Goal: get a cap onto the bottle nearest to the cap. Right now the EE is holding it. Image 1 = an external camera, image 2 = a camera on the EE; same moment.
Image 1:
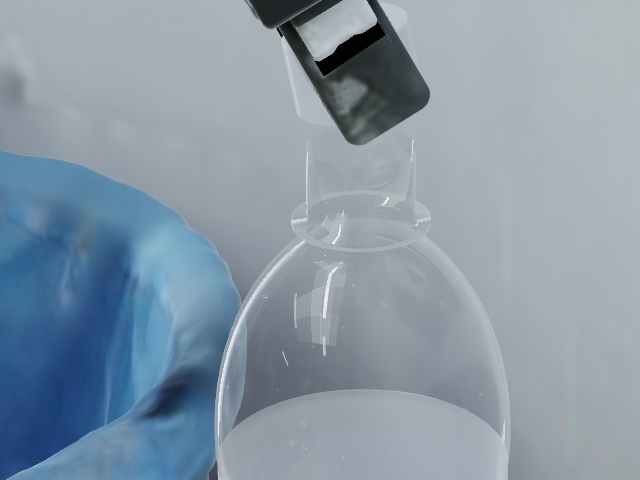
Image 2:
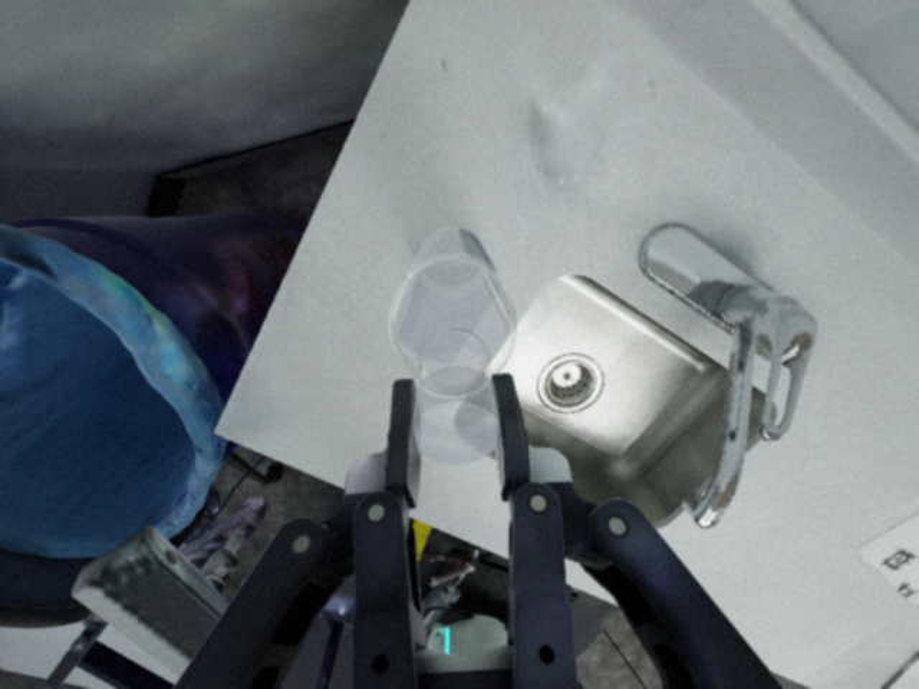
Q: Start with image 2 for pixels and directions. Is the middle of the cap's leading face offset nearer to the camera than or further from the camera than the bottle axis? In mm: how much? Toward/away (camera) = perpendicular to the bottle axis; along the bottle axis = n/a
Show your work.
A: Image 2: leading end at [455, 398], bottle at [453, 363]
Image 1: leading end at [359, 97], bottle at [360, 215]
Let g be the gap along the axis, d the offset away from image 2's camera, and s the offset to the right in image 2
s ≈ 0.5 mm
In image 2 it looks 12.8 mm out along the axis: 0.42 g + 0.91 d = 12.8
In image 1 it looks 27.1 mm out along the axis: 0.92 g - 0.07 d - 0.39 s = 27.1
Solving: g = 29.7 mm, d = 0.4 mm
Final answer: Further, 0.4 mm

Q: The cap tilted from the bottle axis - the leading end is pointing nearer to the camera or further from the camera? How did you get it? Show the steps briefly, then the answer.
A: If it were straight, the cap would be seen about 30° from end-on
It's seen about 41° from end-on
Its tail end leans 41 - 30 = 11° further from the camera, so its leading end points nearer to the camera
Final answer: Nearer
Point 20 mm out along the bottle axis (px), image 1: [360, 136]
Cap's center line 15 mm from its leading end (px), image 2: [456, 429]
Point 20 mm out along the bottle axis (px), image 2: [453, 385]
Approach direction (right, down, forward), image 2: [-0.02, -0.38, 0.93]
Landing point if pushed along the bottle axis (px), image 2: [454, 363]
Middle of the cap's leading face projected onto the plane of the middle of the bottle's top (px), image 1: [360, 216]
